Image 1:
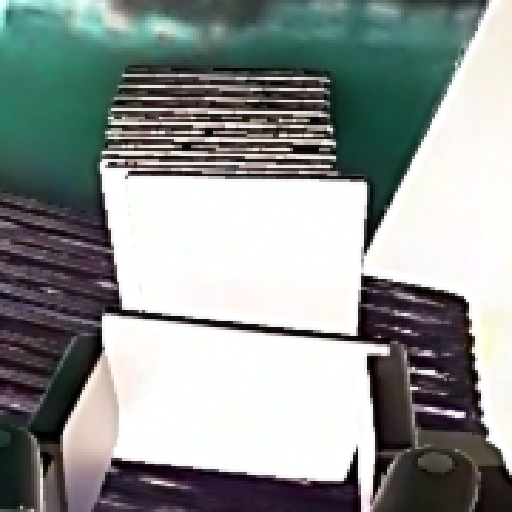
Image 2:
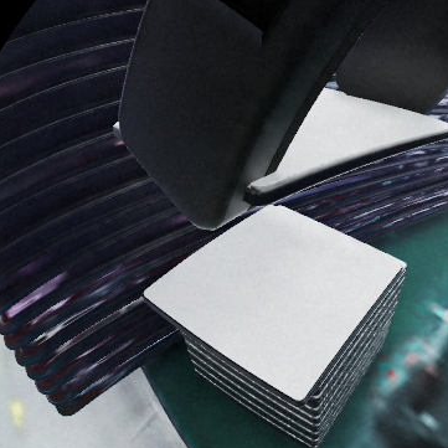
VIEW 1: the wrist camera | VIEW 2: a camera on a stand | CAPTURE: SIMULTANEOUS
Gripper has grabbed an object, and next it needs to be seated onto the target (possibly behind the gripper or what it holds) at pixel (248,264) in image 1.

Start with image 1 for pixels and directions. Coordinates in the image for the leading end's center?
[236, 399]
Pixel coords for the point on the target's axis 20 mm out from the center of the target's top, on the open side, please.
[240, 334]
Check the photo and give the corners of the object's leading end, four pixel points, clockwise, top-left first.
[104, 304], [391, 336], [343, 472], [109, 447]
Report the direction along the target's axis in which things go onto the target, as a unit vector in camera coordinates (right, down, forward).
[0.03, -0.61, 0.79]
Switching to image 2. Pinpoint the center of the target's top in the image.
[277, 275]
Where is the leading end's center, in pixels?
[285, 121]
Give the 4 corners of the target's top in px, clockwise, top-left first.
[138, 293], [270, 202], [406, 265], [302, 406]
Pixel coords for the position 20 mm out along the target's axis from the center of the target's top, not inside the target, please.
[282, 197]
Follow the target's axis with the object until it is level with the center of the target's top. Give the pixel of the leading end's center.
[273, 274]
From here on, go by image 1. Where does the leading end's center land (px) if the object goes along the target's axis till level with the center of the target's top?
[249, 267]
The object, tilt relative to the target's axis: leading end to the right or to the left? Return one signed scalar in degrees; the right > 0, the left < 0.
-1
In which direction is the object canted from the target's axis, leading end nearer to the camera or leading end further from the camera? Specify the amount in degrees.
nearer, 4°
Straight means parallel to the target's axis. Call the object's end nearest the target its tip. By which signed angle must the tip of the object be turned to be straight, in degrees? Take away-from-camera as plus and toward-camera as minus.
+4°
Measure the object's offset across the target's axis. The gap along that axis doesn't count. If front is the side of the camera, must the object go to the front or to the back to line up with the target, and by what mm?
To the front, 1.0 mm.
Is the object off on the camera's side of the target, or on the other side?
the other side
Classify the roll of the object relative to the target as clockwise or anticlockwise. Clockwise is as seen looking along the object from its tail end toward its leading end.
clockwise
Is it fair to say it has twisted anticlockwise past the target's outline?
No
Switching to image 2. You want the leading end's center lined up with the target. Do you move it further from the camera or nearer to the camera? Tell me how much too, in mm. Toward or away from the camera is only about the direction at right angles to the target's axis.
nearer, 0.4 mm
